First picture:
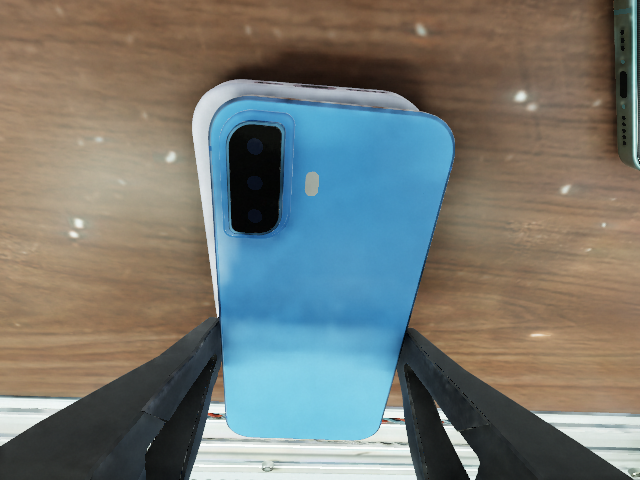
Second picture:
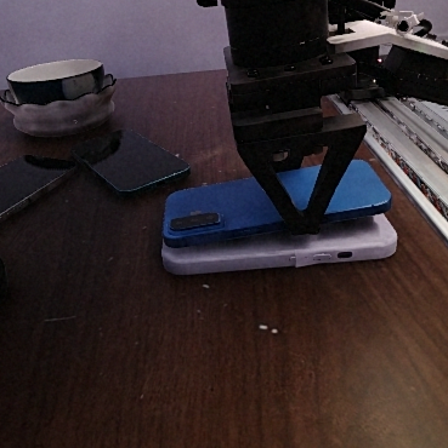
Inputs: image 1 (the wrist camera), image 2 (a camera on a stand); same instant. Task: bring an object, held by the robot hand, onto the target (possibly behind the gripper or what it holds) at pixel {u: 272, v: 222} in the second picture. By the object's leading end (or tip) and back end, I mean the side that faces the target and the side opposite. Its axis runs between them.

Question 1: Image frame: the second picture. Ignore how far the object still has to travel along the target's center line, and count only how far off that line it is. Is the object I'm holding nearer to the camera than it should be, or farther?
It's farther than it should be.

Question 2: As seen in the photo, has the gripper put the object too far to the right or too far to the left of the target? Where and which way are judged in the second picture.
It has put it too far to the left.

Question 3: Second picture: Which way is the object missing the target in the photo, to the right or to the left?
It's missing it to the left.

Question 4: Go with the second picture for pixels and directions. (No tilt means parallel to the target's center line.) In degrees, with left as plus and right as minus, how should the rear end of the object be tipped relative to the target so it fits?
-6°
